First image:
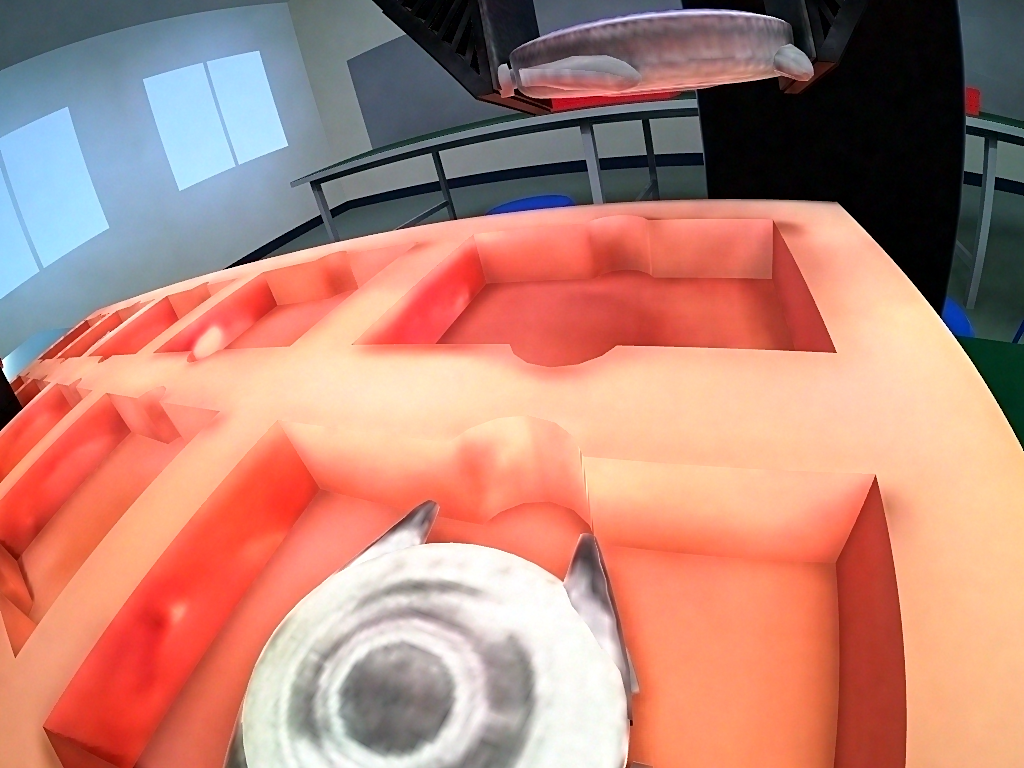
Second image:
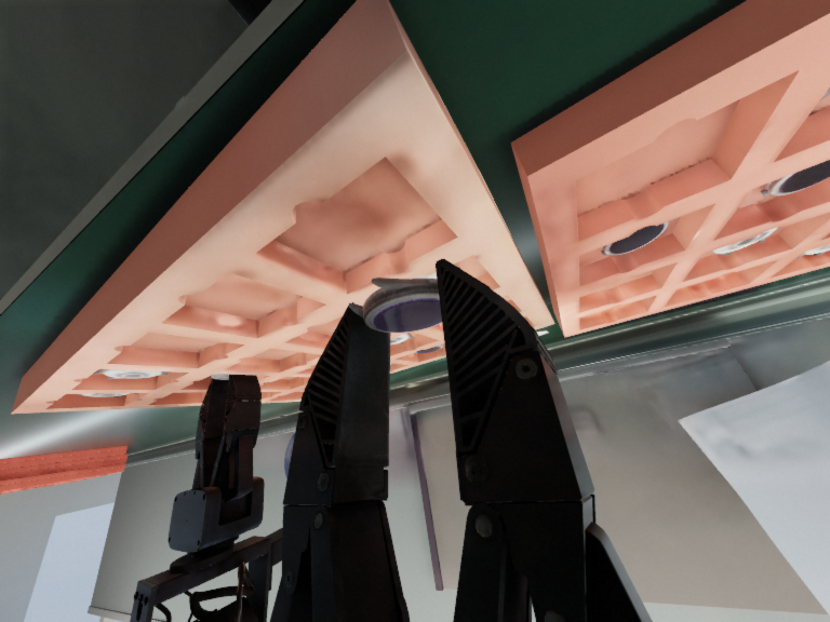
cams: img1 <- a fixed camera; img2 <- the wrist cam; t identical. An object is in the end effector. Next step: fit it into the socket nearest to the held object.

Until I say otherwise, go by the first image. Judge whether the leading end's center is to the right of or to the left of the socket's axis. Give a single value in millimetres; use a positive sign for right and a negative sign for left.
15.9
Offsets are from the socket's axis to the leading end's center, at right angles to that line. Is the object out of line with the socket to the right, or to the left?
right
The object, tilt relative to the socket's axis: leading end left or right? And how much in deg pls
0°
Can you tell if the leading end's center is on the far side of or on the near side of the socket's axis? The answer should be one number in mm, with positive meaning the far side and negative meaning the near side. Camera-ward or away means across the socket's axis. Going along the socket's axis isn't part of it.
-11.7
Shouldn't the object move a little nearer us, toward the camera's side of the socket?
No
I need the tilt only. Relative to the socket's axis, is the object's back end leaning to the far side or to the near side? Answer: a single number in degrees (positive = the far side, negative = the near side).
0
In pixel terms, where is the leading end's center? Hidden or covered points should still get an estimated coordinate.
[659, 90]
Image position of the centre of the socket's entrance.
[592, 267]
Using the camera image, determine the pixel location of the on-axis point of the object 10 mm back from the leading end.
[647, 28]
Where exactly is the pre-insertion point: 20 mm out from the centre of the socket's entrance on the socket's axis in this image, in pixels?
[575, 168]
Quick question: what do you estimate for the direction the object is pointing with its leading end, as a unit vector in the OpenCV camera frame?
[0.22, 0.80, 0.55]
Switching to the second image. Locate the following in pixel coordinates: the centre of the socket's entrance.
[360, 246]
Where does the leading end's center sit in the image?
[409, 296]
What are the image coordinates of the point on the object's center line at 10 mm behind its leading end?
[413, 317]
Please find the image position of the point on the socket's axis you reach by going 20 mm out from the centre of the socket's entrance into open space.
[363, 281]
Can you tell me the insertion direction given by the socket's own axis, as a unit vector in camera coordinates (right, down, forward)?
[-0.17, -0.90, 0.39]
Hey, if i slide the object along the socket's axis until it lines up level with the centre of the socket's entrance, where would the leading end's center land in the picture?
[399, 238]
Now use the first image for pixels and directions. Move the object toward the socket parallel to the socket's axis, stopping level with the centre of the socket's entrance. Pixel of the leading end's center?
[680, 284]
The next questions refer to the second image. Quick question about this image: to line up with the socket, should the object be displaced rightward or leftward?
It should be displaced leftward.
